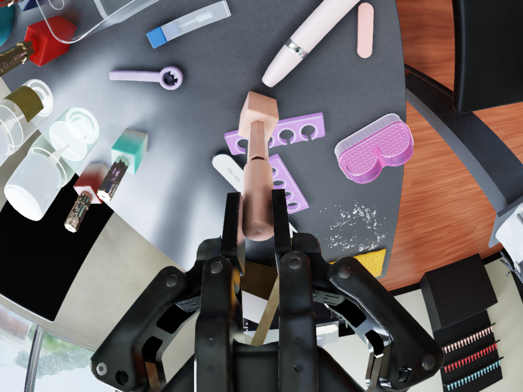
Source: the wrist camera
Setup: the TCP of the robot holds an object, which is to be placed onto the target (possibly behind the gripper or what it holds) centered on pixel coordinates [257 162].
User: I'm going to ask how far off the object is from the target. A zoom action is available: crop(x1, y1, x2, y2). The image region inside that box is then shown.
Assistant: crop(200, 110, 320, 230)
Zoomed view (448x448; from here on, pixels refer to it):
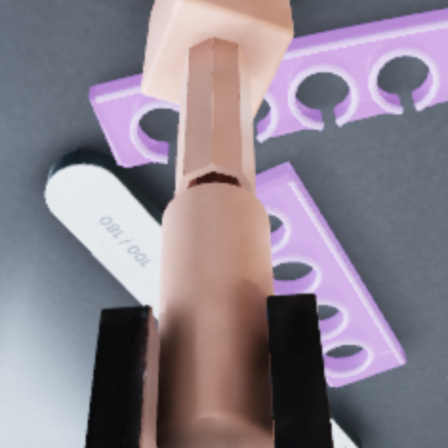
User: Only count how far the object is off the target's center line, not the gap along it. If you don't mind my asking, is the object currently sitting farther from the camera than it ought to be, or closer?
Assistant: farther
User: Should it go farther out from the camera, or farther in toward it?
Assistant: Farther in toward the camera, 2 mm.
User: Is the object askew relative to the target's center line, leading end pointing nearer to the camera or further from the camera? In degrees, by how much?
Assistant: Further, 2°
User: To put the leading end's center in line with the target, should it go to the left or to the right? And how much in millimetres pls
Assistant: 0 mm
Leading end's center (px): (215, 225)
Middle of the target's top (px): (215, 196)
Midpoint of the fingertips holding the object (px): (217, 346)
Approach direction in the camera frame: [-0.01, -0.73, 0.68]
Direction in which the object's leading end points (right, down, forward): [-0.02, -0.71, 0.70]
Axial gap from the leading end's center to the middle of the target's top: 5 mm
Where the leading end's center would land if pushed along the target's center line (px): (215, 207)
